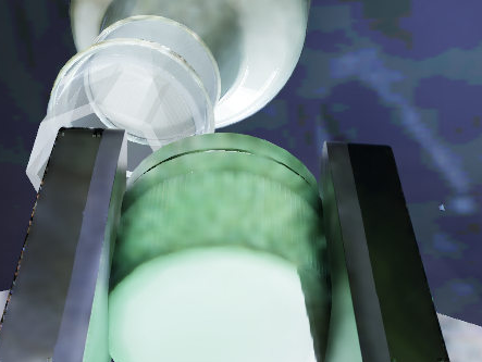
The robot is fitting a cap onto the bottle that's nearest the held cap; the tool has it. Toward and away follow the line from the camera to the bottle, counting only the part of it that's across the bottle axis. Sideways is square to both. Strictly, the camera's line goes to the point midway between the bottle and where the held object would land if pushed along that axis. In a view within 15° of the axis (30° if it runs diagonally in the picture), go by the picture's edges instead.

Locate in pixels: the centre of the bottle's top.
(100, 173)
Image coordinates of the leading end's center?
(222, 216)
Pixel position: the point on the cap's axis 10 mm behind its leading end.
(220, 275)
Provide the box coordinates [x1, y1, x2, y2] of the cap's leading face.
[119, 131, 326, 293]
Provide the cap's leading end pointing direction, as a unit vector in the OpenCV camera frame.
[0.03, -0.49, 0.87]
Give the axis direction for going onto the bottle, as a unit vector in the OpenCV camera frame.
[0.15, -0.34, 0.93]
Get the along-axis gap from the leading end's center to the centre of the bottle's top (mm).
10.1
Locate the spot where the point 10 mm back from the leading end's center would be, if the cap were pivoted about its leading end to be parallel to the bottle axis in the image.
(210, 263)
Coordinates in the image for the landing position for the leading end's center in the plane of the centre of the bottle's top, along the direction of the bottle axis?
(233, 177)
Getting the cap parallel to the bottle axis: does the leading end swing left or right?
right
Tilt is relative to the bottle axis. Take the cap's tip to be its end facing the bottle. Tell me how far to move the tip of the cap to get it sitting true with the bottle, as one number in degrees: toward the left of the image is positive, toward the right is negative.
-9°
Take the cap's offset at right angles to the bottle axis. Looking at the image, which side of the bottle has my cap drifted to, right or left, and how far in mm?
Right, 16.4 mm
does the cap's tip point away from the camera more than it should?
no
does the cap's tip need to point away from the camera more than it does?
yes
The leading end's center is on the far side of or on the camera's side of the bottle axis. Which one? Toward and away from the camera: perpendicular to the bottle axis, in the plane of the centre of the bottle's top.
camera's side
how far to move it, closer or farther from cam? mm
farther, 7.2 mm
